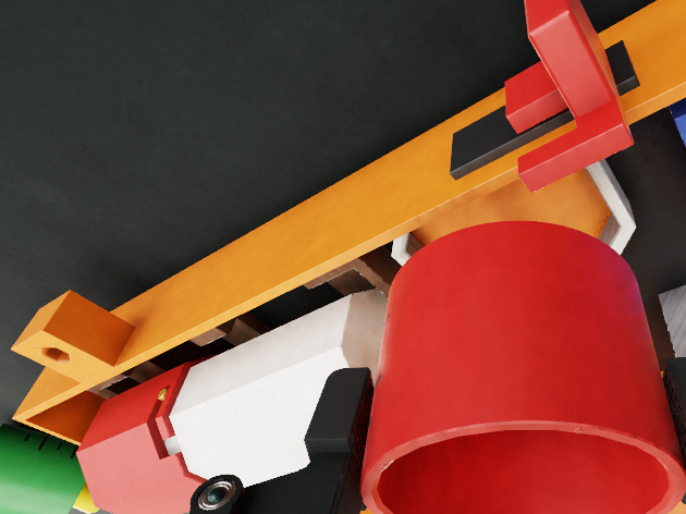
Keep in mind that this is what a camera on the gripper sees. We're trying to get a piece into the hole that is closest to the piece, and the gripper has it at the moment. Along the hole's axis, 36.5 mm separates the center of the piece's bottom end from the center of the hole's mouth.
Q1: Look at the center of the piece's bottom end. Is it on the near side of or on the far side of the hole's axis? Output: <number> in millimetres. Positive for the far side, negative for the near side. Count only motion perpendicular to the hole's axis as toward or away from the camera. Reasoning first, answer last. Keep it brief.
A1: Leading end at (512, 311), hole at (510, 242)
Gap along the axis ≈ 36.5 mm
Pushed straight in, it lands at (508, 206)
Its miss has a component of 35.4 px to the near side
Scale that way ≈ 2.66 px/mm
Offset = 35.4 / 2.66 = 13.3 mm
Final answer: -13.3
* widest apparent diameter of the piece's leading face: 251 px
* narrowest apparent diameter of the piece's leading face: 158 px
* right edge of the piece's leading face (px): (637, 306)
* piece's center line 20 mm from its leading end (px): (516, 389)
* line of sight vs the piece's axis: 51°
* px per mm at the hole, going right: 3.5
